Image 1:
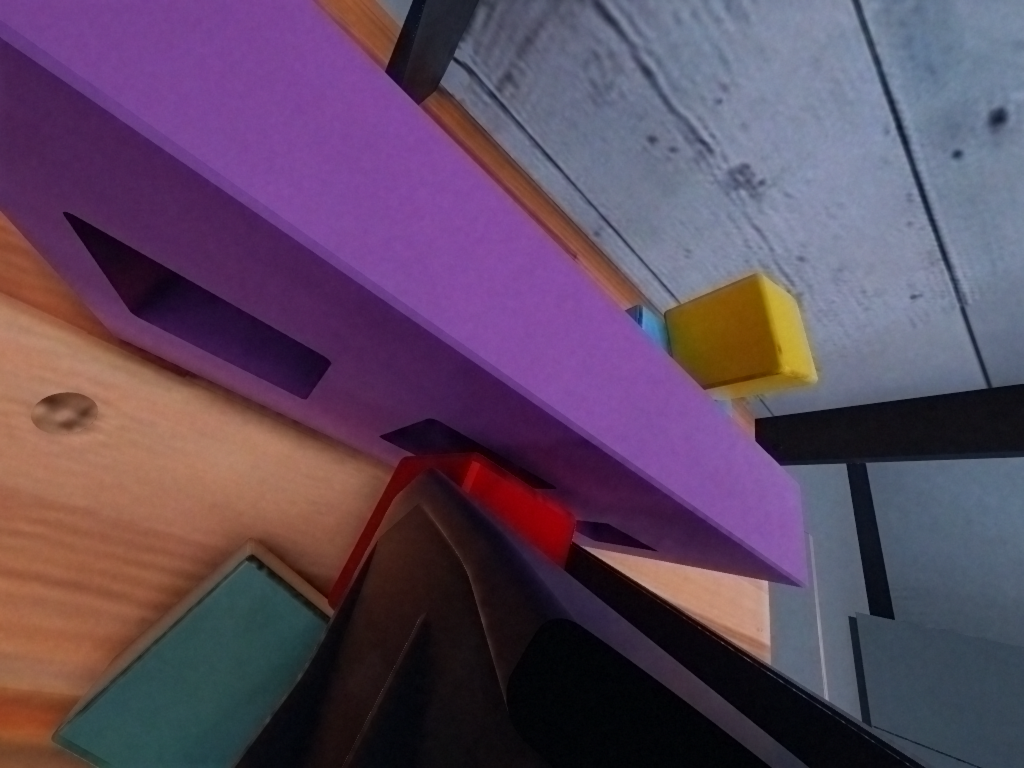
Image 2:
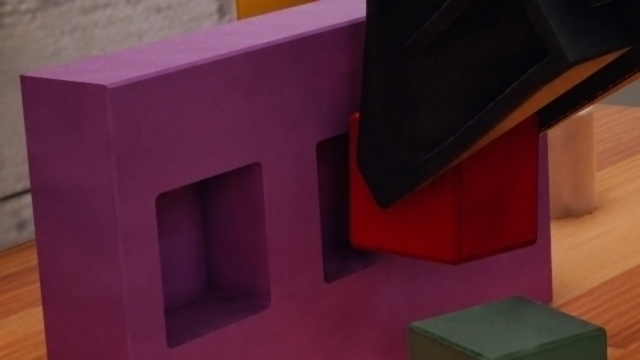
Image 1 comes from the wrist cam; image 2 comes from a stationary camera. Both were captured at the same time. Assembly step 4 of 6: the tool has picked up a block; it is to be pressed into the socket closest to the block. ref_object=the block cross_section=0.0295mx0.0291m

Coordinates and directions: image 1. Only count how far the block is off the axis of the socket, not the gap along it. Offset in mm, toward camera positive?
1.9 mm

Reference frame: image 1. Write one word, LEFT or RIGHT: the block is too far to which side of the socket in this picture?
RIGHT

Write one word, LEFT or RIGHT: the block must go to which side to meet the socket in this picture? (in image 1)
LEFT
